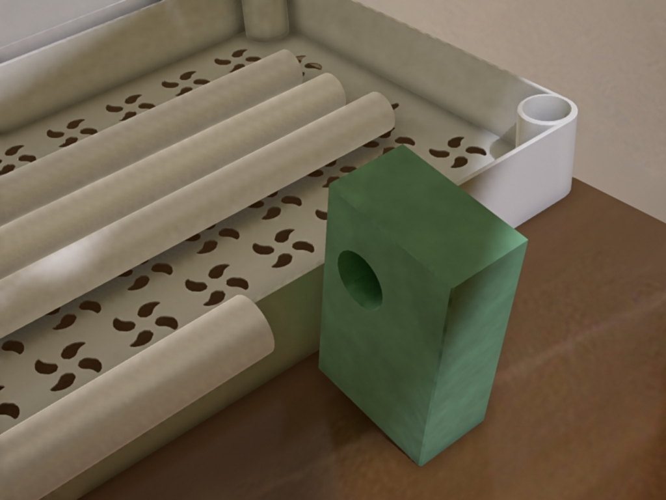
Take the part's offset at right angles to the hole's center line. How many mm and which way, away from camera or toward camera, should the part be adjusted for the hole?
3 mm toward the camera.
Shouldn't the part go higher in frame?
No
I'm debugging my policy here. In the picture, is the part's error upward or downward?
Upward
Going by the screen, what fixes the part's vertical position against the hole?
Bring it lower
